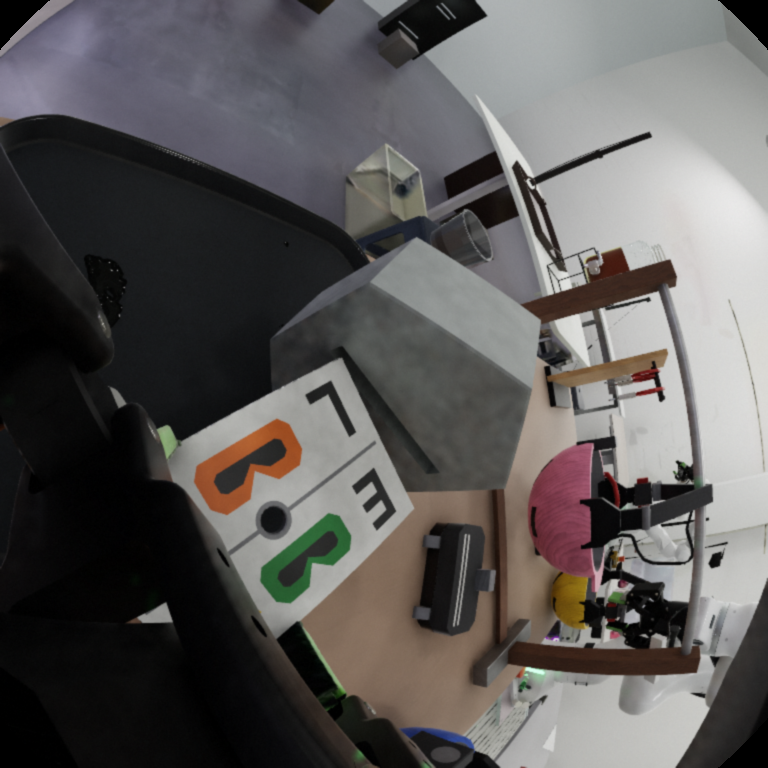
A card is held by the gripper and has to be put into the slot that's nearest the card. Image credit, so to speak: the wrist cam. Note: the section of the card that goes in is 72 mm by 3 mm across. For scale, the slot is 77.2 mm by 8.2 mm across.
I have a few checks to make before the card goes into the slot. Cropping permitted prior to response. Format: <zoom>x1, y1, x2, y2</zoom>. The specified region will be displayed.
<zoom>100, 300, 490, 690</zoom>
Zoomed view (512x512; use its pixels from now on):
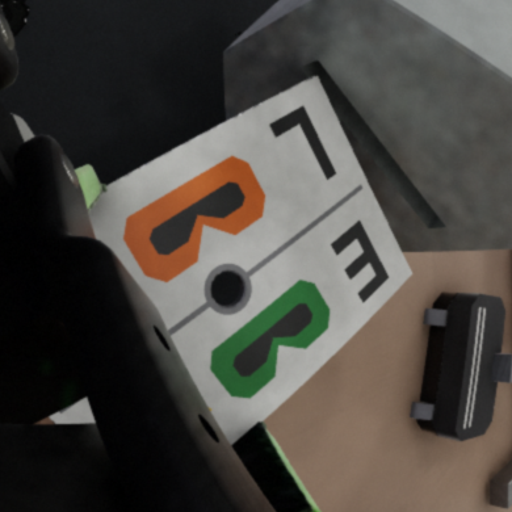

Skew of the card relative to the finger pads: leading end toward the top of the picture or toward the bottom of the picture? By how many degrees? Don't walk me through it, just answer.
0°

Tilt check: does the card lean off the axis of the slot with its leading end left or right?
Right

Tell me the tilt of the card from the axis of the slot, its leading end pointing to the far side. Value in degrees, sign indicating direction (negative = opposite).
7

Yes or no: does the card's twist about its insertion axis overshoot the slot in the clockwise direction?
No

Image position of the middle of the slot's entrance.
[380, 155]

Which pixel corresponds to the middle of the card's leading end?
[365, 181]

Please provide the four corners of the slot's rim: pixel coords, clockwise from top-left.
[300, 67], [317, 59], [446, 227], [428, 228]

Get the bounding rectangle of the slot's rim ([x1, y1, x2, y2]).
[300, 59, 446, 228]

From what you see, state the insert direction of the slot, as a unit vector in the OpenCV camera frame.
[0.40, -0.64, 0.65]

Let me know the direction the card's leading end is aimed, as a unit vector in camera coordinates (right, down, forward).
[0.61, -0.40, 0.68]

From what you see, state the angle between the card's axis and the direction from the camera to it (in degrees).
53

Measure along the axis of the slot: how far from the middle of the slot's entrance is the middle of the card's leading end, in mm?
11.9 mm

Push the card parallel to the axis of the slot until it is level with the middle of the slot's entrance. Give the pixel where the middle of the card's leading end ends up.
[380, 154]

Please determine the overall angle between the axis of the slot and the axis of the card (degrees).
19
